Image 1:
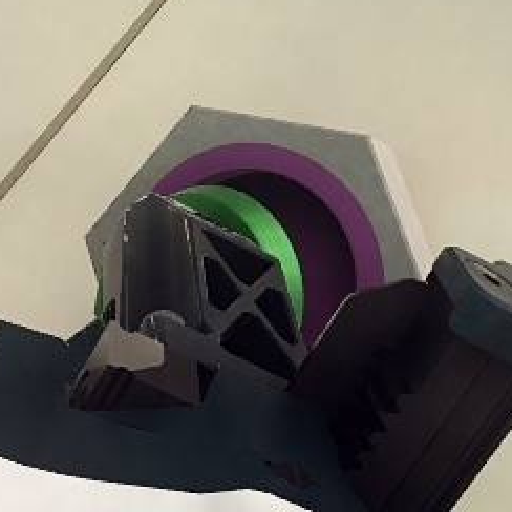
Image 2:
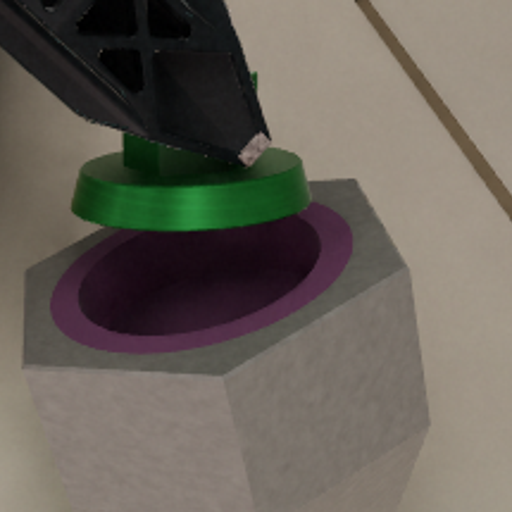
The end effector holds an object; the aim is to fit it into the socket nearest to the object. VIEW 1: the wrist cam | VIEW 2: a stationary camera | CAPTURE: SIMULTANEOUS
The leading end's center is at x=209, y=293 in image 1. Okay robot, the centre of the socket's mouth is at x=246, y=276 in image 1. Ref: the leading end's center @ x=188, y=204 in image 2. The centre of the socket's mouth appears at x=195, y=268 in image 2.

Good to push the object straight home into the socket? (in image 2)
Not yet. Swing the object's rear end 13 degrees left and 11 degrees to the near side, pivoting on its leading end. Move the object 0.15 cm left and 0.55 cm to the near side. Then guide it straight in.
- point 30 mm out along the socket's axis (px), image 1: x=200, y=282
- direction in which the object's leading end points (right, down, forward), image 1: [0.67, 0.12, 0.74]
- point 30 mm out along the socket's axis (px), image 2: x=156, y=110
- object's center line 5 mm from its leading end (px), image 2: x=188, y=176
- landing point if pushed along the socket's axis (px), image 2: x=200, y=252
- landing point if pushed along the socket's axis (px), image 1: x=224, y=291

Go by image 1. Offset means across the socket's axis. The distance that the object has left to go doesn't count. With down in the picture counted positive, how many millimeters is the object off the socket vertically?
2.3 mm
